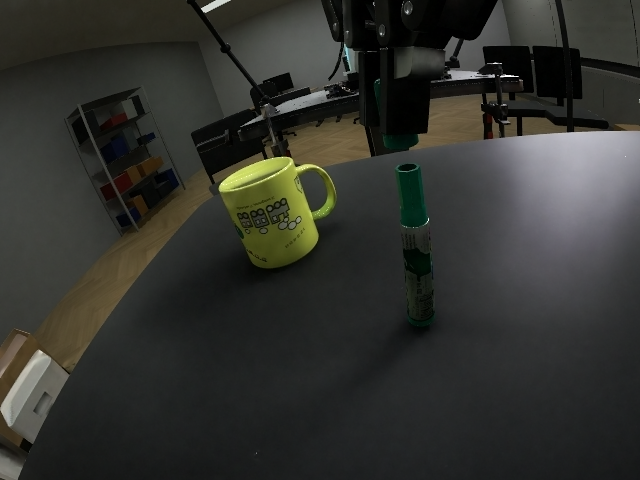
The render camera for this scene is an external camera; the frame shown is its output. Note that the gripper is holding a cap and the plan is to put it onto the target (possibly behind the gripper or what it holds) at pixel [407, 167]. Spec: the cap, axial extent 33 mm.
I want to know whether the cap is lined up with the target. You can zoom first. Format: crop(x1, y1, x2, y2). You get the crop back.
crop(340, 90, 440, 190)
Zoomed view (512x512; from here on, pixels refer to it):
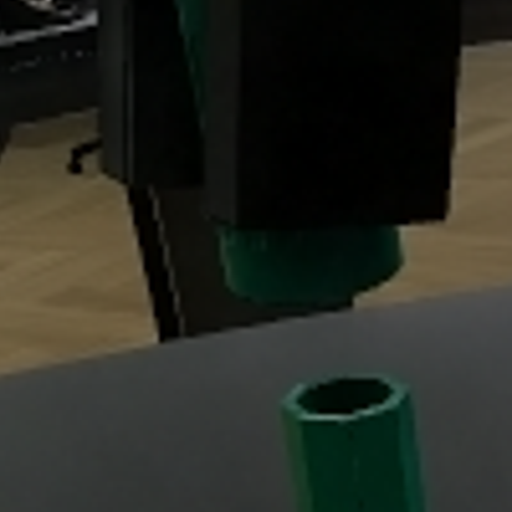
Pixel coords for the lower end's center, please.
(314, 270)
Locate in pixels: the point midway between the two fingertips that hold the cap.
(258, 194)
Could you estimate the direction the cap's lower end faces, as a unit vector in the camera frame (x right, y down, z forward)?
[0.29, 0.75, 0.59]
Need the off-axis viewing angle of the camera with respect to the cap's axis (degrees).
68.6°
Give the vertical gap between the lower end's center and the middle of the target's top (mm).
13 mm
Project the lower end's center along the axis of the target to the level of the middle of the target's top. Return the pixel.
(334, 392)
